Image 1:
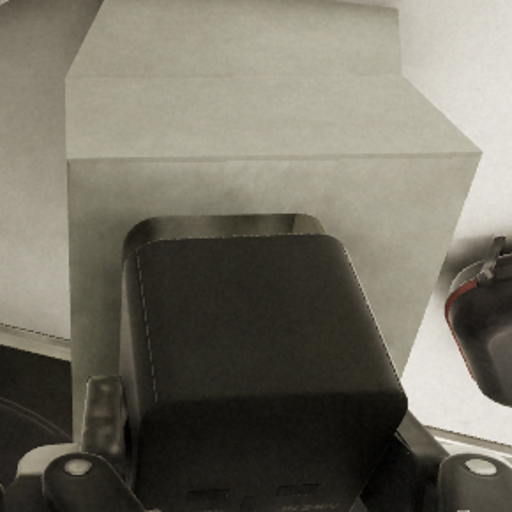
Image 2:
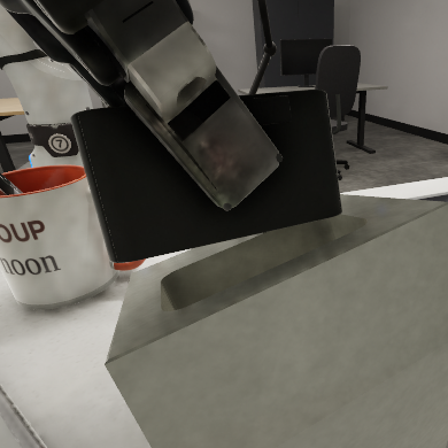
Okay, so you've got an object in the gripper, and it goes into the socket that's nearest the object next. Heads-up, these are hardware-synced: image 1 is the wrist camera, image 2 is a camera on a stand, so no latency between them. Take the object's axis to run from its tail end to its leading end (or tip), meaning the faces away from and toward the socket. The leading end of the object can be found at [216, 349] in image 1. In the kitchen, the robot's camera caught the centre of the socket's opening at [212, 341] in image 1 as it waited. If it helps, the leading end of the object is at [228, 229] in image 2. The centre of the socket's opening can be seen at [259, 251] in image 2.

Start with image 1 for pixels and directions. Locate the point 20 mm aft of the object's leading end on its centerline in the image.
[231, 418]
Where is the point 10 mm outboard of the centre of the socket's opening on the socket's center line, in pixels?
[218, 366]
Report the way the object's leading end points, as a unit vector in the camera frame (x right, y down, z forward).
[-0.05, -0.75, 0.66]
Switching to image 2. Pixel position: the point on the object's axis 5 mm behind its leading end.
[225, 215]
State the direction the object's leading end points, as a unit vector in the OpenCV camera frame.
[0.16, 0.97, 0.21]
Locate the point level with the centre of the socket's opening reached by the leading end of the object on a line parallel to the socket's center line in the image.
[241, 260]
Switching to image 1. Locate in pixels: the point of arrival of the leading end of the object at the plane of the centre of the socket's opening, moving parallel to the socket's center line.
[208, 317]
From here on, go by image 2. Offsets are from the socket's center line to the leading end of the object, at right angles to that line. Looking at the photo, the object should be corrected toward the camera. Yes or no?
No
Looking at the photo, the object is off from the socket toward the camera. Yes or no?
Yes
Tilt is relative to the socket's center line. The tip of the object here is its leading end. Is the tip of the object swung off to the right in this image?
No.
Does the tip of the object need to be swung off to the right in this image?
Yes.
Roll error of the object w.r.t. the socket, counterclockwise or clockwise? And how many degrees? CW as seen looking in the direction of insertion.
0.7° counterclockwise
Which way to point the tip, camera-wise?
Away from the camera.
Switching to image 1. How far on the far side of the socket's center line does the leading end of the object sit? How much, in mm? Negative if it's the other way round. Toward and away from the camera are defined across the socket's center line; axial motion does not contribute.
-8.2
